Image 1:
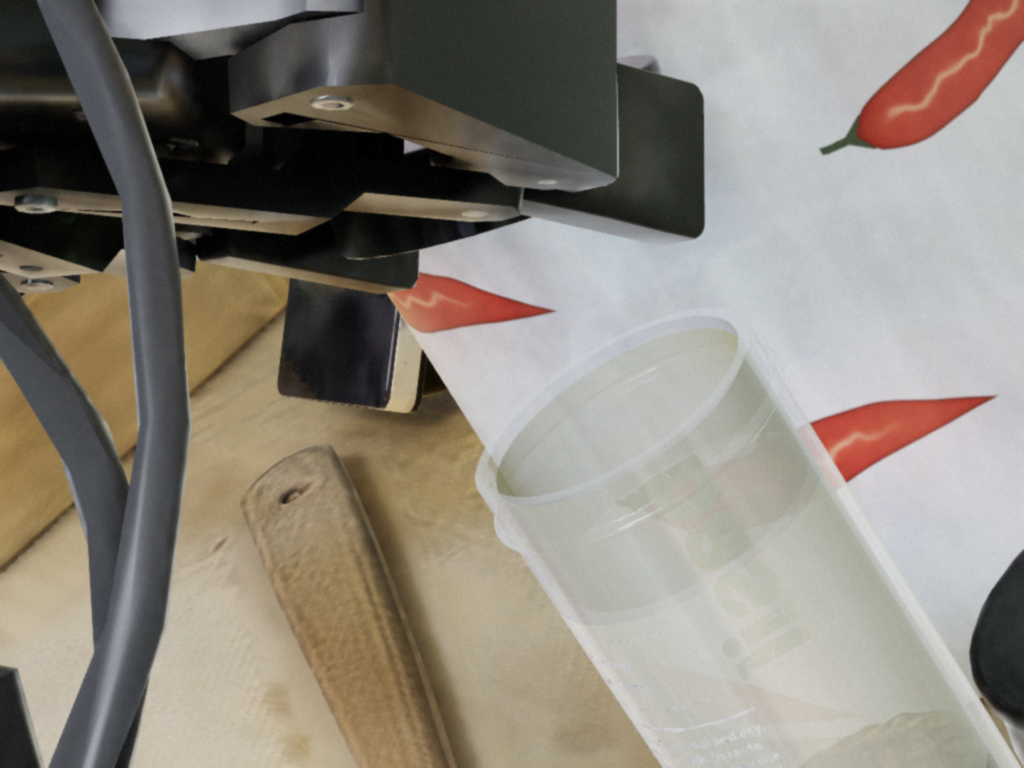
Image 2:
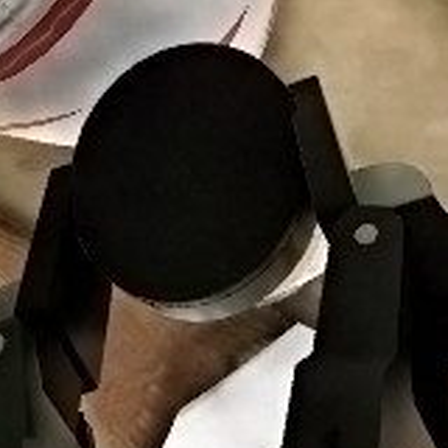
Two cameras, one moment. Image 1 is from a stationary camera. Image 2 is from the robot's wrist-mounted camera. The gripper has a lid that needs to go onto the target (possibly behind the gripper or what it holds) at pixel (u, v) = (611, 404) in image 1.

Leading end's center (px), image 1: [512, 198]
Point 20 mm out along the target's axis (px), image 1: [541, 295]
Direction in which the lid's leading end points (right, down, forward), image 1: [0.31, 0.93, 0.18]
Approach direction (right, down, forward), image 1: [0.51, 0.78, 0.35]
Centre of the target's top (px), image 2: [233, 196]
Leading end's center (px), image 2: [203, 179]
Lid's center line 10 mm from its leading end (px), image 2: [186, 162]
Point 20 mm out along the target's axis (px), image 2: [210, 195]
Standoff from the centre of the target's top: 35.0 mm
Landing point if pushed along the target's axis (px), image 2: [245, 184]
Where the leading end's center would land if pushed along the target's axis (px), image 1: [636, 393]
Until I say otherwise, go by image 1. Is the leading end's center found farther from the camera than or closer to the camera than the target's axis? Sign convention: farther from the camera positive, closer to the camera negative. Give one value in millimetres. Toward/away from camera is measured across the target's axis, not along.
-1.6
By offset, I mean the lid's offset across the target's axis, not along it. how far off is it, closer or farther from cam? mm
closer, 1.6 mm
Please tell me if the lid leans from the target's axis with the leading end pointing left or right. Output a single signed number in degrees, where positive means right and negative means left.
-14.4
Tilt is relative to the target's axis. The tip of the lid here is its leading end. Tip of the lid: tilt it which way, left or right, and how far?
14.4° to the right
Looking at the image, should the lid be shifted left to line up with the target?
Yes
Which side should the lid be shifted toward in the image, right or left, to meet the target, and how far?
Left, 4.0 mm
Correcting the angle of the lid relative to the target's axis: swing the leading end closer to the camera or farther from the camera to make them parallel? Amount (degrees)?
Farther, 10.3°
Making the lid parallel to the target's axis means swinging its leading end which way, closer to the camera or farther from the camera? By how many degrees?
Farther, 10.3°
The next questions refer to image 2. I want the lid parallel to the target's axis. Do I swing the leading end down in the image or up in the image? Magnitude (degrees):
Up, 17.2°
